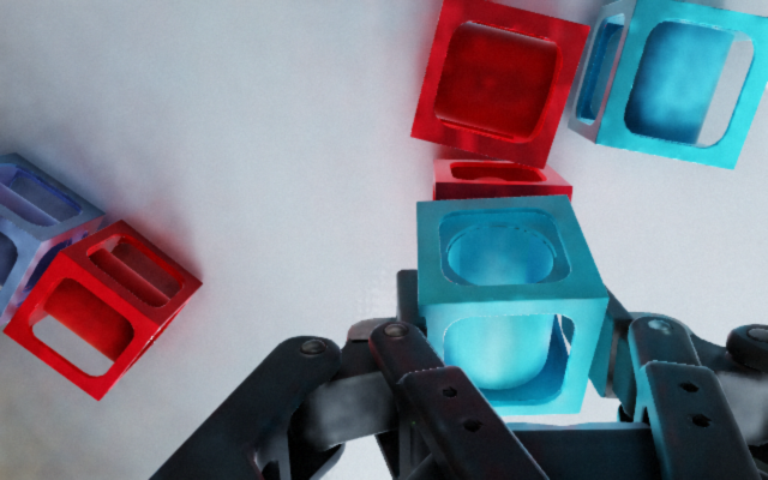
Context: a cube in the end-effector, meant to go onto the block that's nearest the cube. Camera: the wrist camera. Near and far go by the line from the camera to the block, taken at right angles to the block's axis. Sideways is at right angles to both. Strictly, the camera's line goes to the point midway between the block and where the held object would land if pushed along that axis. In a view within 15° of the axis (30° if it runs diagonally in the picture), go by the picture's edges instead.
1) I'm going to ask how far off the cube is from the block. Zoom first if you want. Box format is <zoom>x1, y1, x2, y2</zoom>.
<zoom>280, 100, 630, 450</zoom>
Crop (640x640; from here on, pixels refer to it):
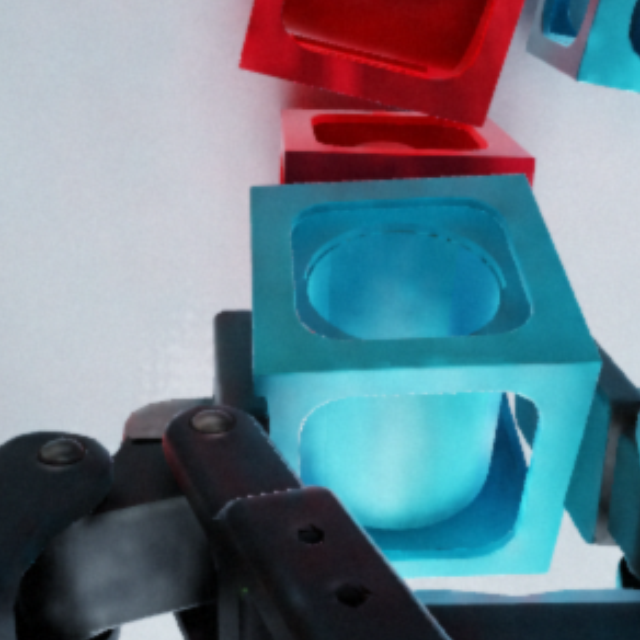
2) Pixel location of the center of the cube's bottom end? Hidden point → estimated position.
[379, 285]
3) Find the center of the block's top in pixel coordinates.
[402, 272]
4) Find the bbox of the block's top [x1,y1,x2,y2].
[277, 151, 538, 387]
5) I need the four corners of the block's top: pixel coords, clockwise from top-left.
[282, 151], [538, 154], [514, 387], [277, 381]
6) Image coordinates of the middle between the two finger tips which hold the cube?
[383, 355]
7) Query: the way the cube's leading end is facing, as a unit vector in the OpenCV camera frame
[0.00, -0.60, 0.80]
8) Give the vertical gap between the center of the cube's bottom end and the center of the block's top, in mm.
10.8
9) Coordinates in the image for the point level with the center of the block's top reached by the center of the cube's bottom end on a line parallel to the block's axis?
[373, 266]
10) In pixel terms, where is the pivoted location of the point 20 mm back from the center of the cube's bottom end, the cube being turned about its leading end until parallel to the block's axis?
[391, 327]
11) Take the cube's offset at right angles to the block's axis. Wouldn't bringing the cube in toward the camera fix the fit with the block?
No
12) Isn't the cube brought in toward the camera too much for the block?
Yes
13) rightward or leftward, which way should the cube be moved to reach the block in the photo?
rightward
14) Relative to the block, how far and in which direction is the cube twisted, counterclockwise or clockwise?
It's twisted 2.1° counterclockwise.
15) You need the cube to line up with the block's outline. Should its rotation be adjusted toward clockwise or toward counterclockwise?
It should be adjusted toward clockwise.
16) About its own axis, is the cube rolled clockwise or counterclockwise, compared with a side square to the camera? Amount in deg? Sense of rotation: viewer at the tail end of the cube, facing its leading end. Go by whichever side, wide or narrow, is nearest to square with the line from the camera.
13.2° clockwise
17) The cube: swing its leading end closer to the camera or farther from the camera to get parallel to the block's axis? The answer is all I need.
Farther
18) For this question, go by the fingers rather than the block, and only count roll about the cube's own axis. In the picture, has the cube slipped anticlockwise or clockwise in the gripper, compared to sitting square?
anticlockwise
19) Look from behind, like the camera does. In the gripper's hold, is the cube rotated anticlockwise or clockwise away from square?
It's rotated anticlockwise by 1.7 degrees.
